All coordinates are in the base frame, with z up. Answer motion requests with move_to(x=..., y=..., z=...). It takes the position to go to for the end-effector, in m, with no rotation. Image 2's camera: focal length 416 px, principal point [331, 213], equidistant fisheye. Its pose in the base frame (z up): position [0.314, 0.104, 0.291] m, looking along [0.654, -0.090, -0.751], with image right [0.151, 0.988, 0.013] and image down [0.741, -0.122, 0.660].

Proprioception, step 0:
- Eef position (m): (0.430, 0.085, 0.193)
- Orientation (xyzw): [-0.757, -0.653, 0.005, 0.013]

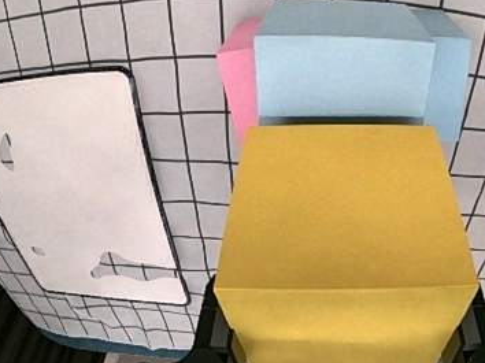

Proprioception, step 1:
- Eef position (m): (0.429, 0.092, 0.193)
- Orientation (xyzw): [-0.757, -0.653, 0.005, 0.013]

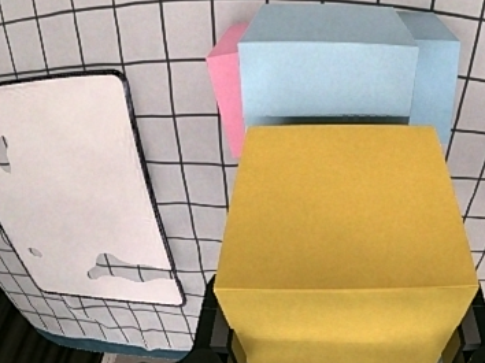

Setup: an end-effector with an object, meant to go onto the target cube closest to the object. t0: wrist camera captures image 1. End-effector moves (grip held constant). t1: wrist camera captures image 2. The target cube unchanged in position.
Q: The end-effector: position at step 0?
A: (0.430, 0.085, 0.193)

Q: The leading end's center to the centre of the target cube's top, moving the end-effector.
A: move_to(x=0.403, y=0.090, z=0.179)
